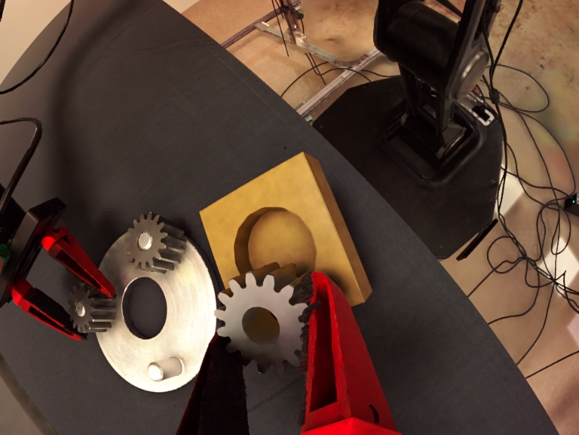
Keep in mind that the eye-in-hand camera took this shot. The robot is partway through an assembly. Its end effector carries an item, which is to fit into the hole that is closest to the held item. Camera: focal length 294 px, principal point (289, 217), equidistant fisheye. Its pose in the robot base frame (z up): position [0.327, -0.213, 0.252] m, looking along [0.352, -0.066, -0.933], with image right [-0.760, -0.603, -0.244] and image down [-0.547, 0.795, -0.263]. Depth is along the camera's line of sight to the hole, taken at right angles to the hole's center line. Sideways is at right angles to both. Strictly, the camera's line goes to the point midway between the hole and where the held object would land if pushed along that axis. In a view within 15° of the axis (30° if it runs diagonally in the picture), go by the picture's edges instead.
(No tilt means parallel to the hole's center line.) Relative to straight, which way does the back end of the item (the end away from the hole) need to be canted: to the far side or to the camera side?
Far side
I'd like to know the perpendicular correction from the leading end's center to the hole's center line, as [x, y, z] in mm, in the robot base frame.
[20.4, -14.3, 4.6]
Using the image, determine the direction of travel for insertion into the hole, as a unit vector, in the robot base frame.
[0.00, -0.31, -0.95]
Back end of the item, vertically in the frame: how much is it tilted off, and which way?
3°, down
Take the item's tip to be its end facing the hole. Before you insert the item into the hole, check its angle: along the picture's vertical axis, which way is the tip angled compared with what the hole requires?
Up
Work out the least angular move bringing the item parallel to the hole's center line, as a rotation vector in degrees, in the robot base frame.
[-2, 4, -1]
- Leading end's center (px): (284, 307)
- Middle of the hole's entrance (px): (272, 253)
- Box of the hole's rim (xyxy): [234, 206, 316, 298]
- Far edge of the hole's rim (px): (237, 269)
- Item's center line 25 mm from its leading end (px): (260, 326)
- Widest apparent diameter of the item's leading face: 92 px
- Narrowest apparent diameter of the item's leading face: 82 px
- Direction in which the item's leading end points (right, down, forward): [0.34, -0.01, 0.94]
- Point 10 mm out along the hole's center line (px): (261, 255)
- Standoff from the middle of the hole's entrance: 5.0 mm
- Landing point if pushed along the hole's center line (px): (289, 304)
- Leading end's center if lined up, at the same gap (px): (266, 254)
